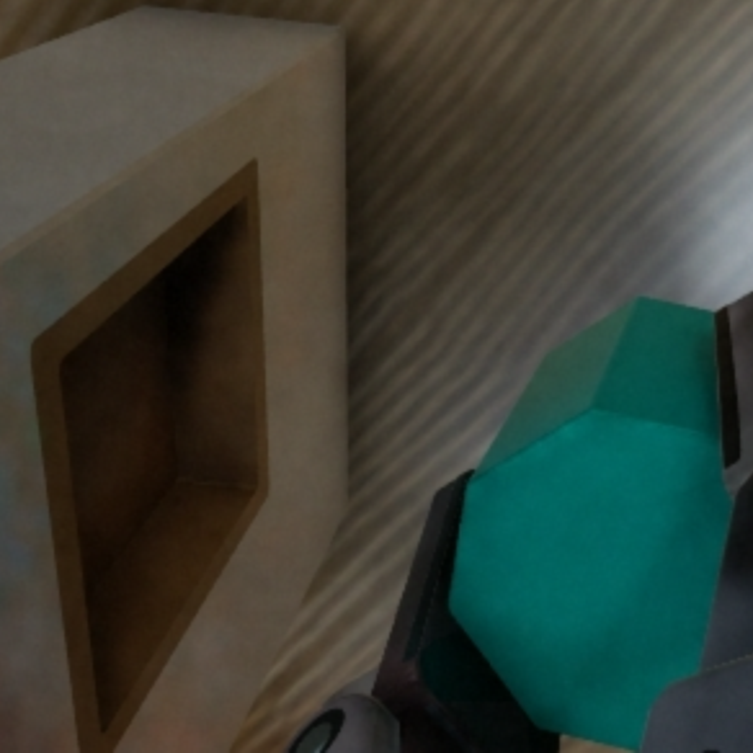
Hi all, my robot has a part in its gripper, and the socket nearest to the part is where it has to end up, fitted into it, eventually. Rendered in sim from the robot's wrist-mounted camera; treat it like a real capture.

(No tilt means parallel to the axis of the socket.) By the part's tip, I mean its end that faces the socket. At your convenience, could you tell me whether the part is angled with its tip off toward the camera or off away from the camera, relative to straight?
Away

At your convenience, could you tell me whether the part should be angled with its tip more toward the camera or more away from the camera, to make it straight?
Toward

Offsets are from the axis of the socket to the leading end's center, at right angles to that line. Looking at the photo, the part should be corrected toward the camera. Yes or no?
Yes

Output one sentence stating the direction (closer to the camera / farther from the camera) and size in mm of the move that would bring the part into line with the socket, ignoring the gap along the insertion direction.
Move it 15.3 mm closer to the camera.

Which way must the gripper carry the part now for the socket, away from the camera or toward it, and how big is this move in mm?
Toward the camera, 15.3 mm.

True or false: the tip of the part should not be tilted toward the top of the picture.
True

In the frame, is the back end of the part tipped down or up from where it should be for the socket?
down
